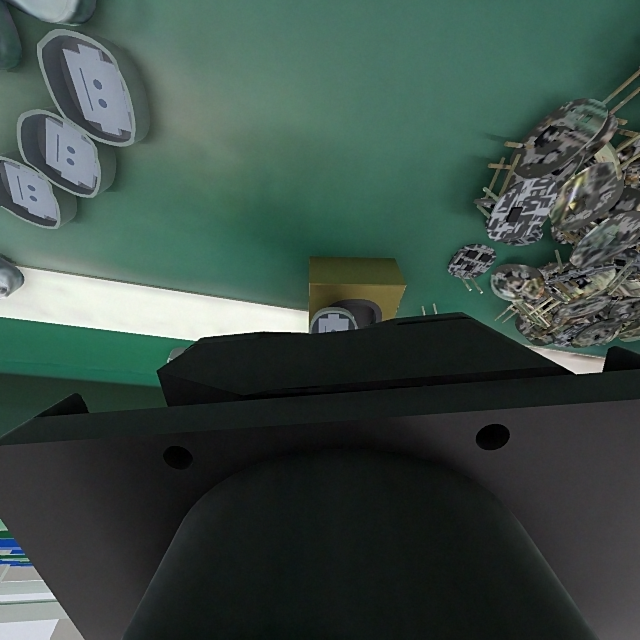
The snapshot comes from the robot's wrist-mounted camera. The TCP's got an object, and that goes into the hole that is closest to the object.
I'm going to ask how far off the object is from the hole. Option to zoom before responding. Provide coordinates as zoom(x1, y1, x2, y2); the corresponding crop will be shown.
zoom(270, 260, 410, 400)
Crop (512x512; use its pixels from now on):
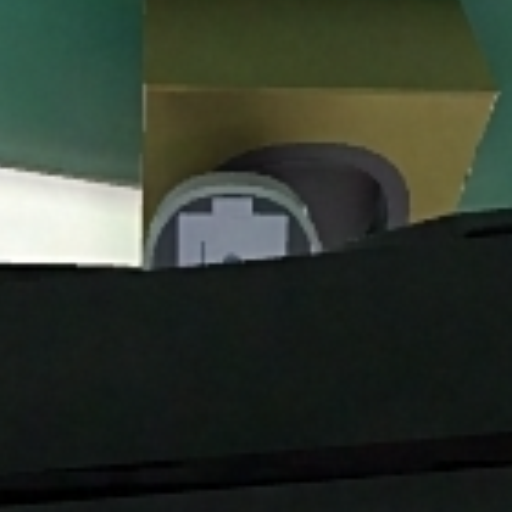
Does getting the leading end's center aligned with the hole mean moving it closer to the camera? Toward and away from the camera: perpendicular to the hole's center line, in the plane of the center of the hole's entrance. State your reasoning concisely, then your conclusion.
Leading end at (231, 265), hole at (296, 235)
Gap along the axis ≈ 9.7 mm
Pushed straight in, it lands at (227, 219)
Its miss has a component of 24.6 px closer to the camera
Scale that way ≈ 4.28 px/mm
Offset = 24.6 / 4.28 = 5.7 mm
Answer: no
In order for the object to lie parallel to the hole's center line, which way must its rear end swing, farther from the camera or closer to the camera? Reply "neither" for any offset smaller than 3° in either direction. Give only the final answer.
farther
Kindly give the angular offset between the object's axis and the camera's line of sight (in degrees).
17°
